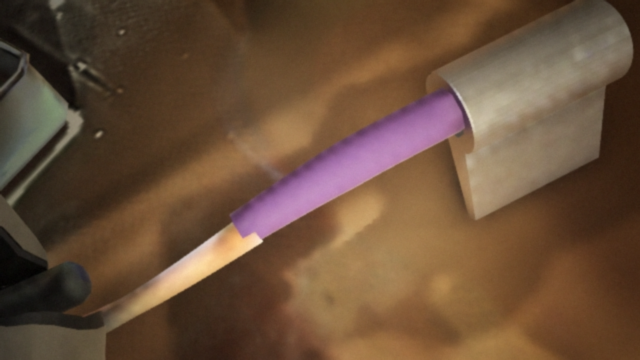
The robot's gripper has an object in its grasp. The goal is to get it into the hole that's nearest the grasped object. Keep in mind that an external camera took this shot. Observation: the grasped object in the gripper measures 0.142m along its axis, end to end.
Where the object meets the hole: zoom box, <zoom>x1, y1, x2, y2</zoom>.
<zoom>300, 0, 550, 250</zoom>
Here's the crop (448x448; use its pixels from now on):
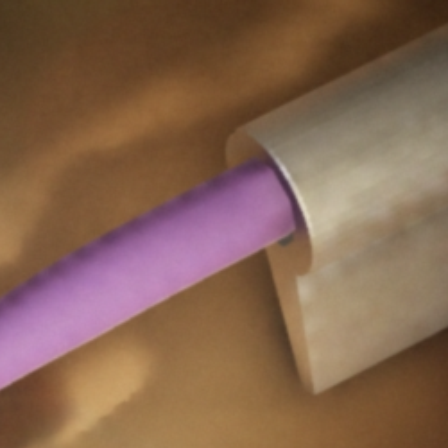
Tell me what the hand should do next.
Shift the object 1 mm down in the image and 5 mm farther from the camera. Then push it straight in.
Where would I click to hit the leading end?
[271, 196]
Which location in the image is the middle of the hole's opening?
[266, 204]
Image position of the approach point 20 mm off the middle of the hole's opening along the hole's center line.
[150, 263]
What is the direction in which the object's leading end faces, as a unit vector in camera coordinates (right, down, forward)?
[0.89, -0.46, 0.03]
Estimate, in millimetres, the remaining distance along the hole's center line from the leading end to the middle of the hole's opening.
1 mm
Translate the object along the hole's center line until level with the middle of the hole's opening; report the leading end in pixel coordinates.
[275, 194]
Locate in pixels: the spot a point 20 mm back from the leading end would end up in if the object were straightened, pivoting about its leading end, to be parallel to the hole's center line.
[150, 257]
